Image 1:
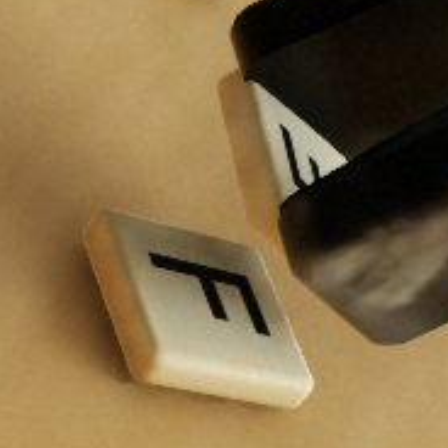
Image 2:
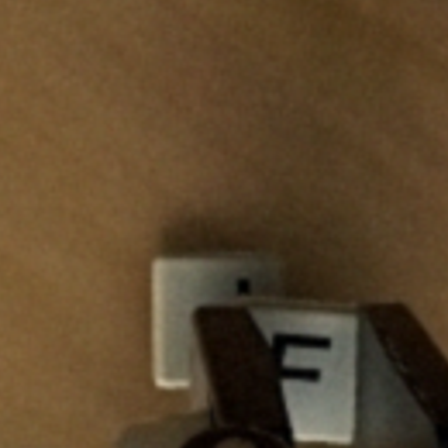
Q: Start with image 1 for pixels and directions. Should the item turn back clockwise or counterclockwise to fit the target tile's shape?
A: counterclockwise

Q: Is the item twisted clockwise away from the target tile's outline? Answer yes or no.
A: Yes

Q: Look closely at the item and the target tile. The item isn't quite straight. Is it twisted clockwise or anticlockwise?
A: clockwise

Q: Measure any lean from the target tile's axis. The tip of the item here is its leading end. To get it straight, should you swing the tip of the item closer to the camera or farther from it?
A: farther

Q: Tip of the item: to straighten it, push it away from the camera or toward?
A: Away

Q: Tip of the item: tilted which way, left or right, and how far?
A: 20° to the left

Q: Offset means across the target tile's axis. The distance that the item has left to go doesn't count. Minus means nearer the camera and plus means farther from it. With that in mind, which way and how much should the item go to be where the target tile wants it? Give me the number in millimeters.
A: -10 mm

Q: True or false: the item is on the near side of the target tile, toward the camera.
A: False

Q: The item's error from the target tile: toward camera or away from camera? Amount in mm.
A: Away from camera, 10 mm.
